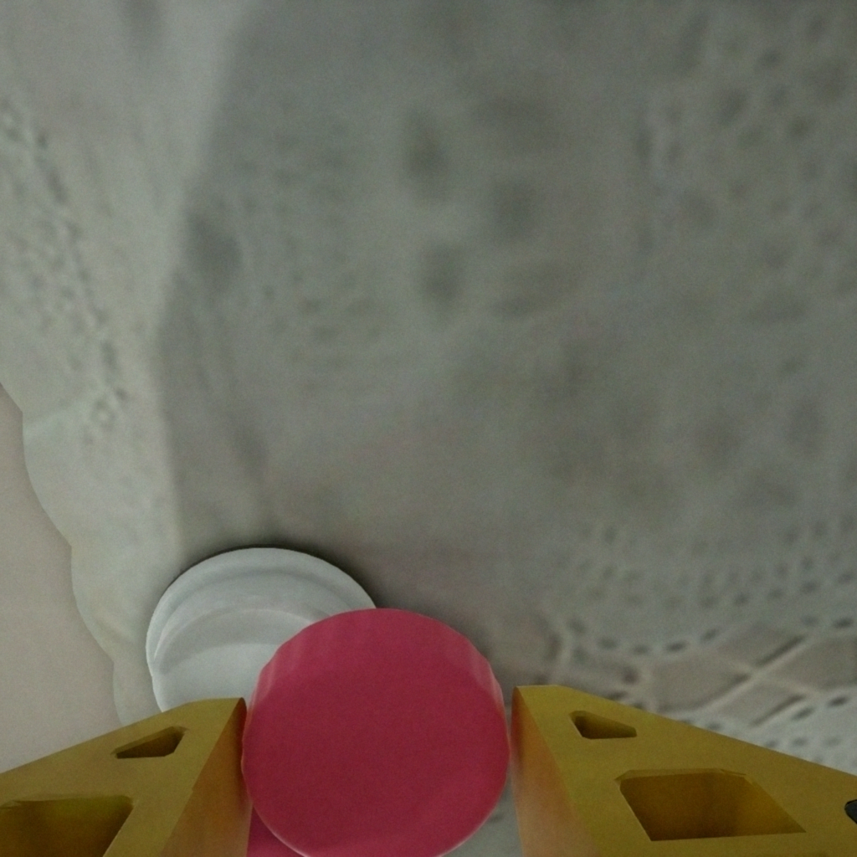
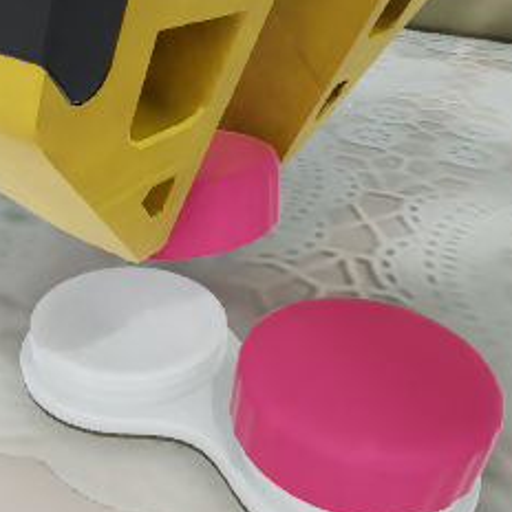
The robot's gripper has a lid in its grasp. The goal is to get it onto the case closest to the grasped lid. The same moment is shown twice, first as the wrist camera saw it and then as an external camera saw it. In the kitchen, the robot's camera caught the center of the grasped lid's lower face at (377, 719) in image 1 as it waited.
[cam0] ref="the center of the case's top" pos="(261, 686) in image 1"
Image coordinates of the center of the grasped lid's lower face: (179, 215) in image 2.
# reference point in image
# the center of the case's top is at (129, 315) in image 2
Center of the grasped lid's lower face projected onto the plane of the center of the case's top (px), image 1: (376, 667)
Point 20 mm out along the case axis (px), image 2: (125, 170)
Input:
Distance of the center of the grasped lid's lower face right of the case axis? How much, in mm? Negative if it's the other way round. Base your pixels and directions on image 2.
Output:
6.8
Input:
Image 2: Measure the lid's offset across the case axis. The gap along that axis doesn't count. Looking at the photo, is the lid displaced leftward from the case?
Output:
No
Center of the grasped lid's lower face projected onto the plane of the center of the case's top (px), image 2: (177, 268)
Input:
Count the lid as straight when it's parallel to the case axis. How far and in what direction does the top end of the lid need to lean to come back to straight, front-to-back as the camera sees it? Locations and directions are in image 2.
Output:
4° toward the camera
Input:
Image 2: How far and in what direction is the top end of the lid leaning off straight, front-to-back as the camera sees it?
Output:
4° away from the camera
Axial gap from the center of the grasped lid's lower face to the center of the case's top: 8.6 mm
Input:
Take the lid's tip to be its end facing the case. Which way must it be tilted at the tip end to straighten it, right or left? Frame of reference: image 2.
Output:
left
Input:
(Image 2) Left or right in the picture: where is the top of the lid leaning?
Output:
Left
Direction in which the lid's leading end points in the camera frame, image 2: [0.07, 0.81, 0.58]
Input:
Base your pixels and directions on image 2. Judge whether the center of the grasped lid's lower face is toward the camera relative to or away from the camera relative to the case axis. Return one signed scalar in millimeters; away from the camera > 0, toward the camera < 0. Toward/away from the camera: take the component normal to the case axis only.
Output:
12.4
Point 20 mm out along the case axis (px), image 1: (239, 823)
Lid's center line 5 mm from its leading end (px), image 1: (377, 748)
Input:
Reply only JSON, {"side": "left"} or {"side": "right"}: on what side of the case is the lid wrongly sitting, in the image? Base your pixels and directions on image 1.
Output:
{"side": "right"}
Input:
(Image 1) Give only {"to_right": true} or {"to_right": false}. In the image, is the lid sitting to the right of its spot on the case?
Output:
{"to_right": true}
